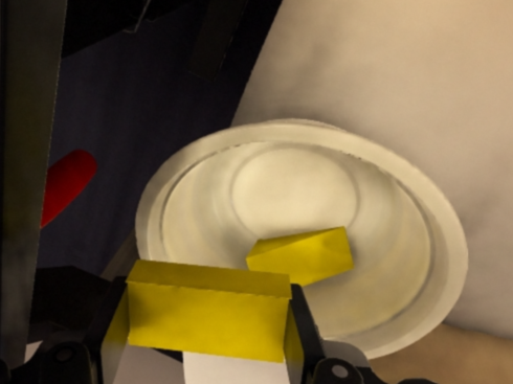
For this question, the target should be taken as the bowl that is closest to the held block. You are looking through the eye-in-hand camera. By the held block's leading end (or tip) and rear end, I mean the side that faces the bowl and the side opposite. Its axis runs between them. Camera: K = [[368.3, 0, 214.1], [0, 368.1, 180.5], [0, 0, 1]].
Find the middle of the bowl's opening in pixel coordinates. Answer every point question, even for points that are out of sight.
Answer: [282, 270]
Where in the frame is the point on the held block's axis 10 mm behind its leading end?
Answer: [207, 314]
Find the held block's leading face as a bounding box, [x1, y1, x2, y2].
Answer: [137, 258, 289, 334]
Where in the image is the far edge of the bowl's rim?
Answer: [259, 349]
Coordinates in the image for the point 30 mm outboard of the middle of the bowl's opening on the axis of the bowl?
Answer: [275, 322]
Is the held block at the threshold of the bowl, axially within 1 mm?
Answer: No
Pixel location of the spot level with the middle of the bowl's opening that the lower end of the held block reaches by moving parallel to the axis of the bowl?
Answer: [229, 238]
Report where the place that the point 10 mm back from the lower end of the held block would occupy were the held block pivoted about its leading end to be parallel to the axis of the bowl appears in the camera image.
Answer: [203, 318]
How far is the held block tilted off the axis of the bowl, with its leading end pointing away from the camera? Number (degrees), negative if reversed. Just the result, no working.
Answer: +13.8
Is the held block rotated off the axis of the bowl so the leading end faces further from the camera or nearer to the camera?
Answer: Further
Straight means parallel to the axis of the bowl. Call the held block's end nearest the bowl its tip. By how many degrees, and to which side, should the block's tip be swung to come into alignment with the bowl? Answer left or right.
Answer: 6.4 degrees, right
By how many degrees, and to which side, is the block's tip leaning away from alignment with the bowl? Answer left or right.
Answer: 6.4 degrees, left
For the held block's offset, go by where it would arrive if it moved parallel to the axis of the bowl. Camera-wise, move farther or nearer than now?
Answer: Farther
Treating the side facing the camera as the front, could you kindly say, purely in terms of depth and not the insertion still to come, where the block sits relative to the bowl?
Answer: In front of it
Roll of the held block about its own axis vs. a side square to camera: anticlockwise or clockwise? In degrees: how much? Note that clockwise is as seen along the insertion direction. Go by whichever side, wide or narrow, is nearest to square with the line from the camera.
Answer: 6.5 deg anticlockwise
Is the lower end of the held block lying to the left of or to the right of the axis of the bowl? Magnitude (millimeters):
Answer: 27.9 mm left
